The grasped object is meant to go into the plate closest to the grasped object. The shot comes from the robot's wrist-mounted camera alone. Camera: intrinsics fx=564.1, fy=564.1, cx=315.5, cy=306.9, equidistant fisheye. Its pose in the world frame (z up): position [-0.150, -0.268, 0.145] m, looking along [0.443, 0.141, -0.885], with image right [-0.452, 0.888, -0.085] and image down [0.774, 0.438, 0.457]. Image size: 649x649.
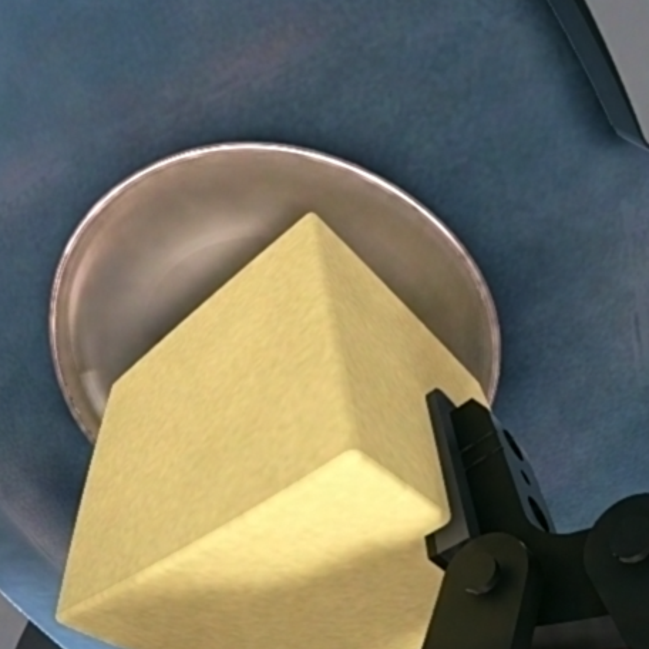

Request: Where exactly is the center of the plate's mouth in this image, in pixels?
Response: [260, 385]
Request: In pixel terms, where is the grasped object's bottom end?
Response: [299, 385]
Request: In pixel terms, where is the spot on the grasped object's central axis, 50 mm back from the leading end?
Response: [314, 552]
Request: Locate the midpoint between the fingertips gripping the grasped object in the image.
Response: [317, 510]
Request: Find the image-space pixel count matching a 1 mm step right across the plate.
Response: 3.5
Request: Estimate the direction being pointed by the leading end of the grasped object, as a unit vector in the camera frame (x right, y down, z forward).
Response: [-0.08, -0.55, 0.83]
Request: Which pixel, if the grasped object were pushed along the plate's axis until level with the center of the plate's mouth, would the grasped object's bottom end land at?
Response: [304, 362]
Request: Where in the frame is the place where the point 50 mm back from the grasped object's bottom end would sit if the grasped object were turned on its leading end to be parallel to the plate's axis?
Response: [271, 535]
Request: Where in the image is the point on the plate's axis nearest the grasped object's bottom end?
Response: [253, 409]
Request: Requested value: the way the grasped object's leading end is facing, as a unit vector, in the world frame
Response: [-0.02, -0.20, -0.98]
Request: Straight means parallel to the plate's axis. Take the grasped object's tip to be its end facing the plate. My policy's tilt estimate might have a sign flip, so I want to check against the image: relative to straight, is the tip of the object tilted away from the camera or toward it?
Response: The tip is tilted toward the camera.
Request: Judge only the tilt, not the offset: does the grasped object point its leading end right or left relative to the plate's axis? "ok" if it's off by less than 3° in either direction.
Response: Left
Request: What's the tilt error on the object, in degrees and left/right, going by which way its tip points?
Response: 11° left
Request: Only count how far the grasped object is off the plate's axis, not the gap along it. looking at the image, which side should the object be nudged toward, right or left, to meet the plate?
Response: left
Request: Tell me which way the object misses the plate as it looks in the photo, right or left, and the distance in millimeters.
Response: Right, 10.3 millimeters
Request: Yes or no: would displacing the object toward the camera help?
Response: No
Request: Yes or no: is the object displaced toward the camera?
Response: Yes
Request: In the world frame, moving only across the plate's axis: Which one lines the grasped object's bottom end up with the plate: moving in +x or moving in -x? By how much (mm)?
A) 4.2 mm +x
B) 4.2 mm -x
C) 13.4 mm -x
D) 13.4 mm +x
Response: D
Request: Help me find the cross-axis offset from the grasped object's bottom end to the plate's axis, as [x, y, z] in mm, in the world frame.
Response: [13.4, -7.3, 0.0]
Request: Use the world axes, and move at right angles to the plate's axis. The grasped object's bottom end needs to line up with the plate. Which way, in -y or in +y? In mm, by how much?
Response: -y, 7.3 mm
